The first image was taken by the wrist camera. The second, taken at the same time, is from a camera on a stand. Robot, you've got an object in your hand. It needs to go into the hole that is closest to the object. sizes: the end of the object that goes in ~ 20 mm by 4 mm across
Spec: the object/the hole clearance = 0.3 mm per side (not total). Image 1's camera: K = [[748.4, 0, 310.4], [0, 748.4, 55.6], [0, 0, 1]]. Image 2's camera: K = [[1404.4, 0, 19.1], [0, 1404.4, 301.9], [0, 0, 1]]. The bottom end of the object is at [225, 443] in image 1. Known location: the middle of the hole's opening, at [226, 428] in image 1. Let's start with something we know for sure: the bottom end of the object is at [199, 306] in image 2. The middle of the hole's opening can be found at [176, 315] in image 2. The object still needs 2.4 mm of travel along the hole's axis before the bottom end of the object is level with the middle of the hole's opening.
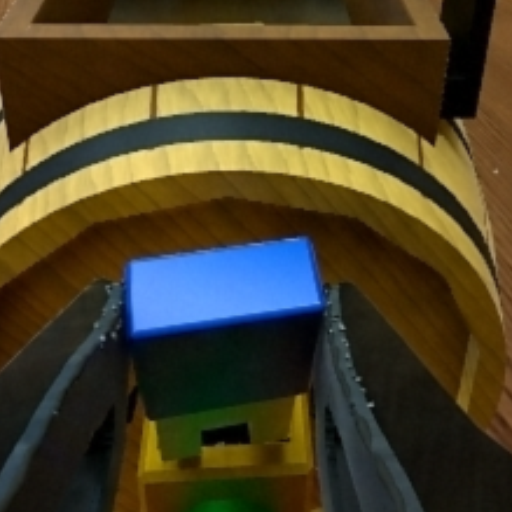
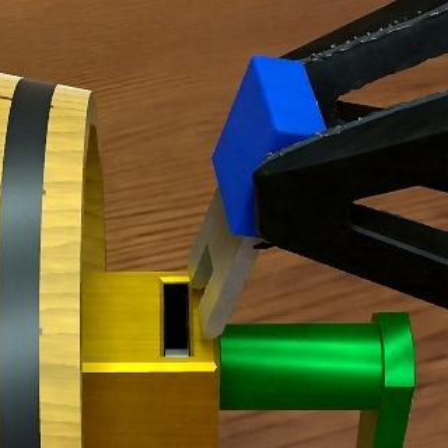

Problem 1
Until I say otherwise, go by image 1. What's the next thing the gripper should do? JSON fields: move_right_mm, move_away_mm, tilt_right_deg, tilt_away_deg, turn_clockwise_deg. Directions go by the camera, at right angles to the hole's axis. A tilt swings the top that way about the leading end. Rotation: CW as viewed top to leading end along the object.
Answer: {"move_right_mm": 0.3, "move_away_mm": 4.5, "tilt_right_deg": 0, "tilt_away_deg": 17, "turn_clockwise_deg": 7}
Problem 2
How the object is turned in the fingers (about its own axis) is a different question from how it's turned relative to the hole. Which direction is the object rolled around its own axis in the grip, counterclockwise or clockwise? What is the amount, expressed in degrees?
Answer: Counterclockwise, 9.5°
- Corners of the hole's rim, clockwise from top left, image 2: [161, 278], [189, 278], [191, 354], [162, 354]
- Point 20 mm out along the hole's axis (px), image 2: [175, 236]
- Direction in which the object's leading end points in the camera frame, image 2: [-0.22, 0.71, 0.67]
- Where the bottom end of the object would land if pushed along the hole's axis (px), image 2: [199, 315]
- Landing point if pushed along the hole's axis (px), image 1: [225, 453]
